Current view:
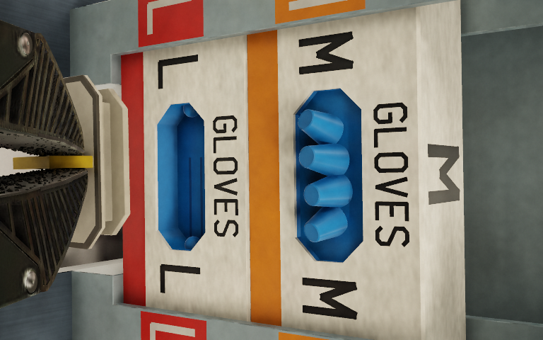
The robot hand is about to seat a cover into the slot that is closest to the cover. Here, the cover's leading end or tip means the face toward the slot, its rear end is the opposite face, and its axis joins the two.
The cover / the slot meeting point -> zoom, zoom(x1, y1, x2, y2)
zoom(0, 20, 280, 300)
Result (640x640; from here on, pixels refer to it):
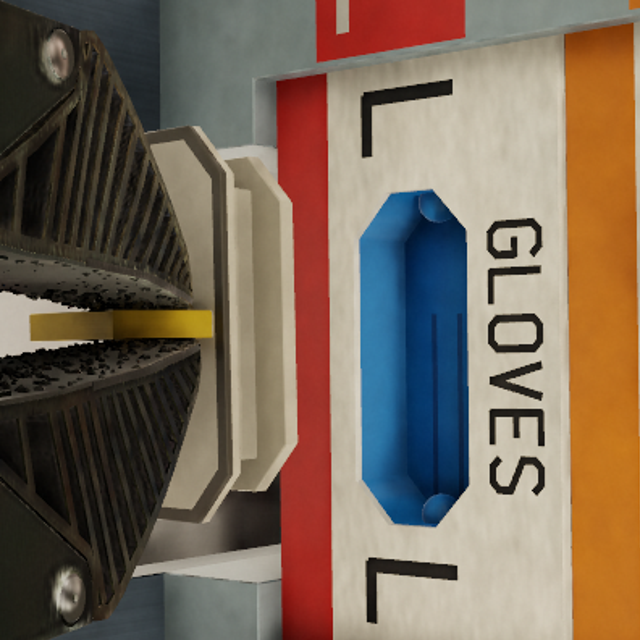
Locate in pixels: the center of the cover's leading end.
(241, 324)
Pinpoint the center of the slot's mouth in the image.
(410, 357)
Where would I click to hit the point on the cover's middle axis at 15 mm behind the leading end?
(157, 325)
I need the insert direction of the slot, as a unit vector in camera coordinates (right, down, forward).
[0.55, 0.00, 0.83]
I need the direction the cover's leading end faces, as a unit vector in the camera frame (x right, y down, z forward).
[0.60, -0.02, 0.80]
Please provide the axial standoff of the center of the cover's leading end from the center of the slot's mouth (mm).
35.9
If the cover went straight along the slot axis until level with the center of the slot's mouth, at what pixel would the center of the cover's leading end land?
(401, 326)
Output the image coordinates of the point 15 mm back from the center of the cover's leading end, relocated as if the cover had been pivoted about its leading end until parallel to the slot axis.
(161, 323)
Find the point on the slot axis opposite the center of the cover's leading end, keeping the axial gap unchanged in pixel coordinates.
(250, 359)
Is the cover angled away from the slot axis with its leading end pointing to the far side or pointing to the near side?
Near side
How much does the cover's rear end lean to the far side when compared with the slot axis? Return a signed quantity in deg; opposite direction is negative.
3
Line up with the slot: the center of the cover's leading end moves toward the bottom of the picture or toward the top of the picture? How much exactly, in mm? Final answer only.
5.4 mm down
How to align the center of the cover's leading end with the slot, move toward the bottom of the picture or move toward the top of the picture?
Down
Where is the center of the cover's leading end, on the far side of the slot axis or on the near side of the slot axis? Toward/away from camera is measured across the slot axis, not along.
Far side
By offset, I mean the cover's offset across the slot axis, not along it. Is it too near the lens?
No
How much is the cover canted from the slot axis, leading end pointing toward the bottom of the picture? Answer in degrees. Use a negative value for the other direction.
-1
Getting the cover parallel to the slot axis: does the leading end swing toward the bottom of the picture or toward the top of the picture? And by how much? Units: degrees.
1° down
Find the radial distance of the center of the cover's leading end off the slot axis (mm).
5.7
